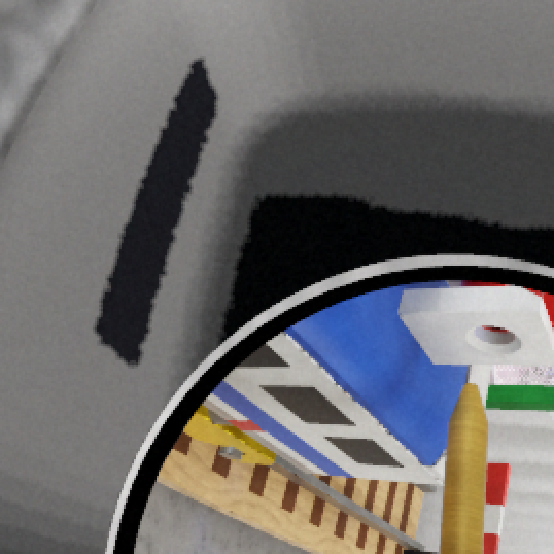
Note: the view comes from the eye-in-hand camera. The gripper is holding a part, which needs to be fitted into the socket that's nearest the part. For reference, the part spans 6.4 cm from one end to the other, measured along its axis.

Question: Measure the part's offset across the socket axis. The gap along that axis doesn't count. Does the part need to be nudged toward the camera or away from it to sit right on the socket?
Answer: Toward it
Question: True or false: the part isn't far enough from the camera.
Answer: False
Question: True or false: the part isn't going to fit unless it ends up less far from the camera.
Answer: True
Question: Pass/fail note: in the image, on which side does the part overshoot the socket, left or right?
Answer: Left
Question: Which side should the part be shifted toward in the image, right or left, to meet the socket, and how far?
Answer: Right, 2.8 mm
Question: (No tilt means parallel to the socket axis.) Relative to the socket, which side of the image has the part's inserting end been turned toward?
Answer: Left
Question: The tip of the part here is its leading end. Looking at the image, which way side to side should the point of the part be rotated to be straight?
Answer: Right
